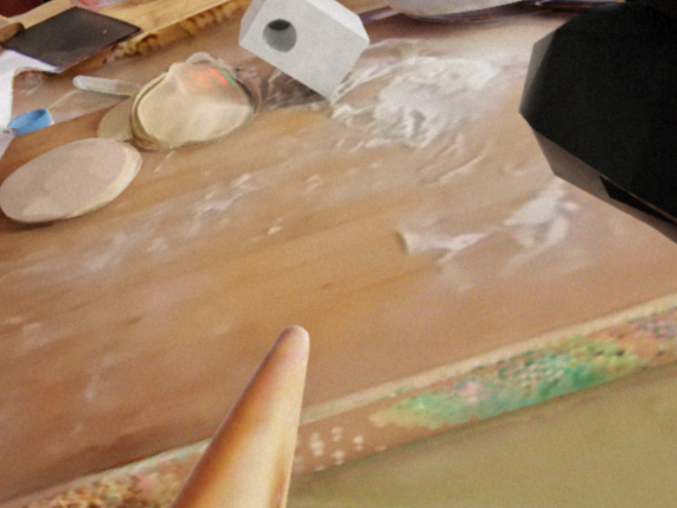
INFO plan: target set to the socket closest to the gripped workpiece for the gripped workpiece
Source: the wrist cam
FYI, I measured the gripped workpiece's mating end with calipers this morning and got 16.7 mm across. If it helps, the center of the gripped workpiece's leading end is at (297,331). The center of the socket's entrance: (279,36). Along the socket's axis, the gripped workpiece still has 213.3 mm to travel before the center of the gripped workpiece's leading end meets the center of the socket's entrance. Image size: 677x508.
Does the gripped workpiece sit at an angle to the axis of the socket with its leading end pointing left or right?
Right
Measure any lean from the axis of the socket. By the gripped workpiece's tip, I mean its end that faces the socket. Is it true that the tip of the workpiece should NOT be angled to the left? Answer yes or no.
no
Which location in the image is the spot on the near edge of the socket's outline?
(278,19)
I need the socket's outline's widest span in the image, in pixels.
35 px
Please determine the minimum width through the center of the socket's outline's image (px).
34 px
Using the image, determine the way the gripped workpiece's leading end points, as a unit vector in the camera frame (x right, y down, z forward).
[0.24, -0.52, 0.82]
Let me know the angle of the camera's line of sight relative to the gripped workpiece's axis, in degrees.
45.1°
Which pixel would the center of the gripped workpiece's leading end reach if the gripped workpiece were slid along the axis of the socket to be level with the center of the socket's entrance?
(280,37)
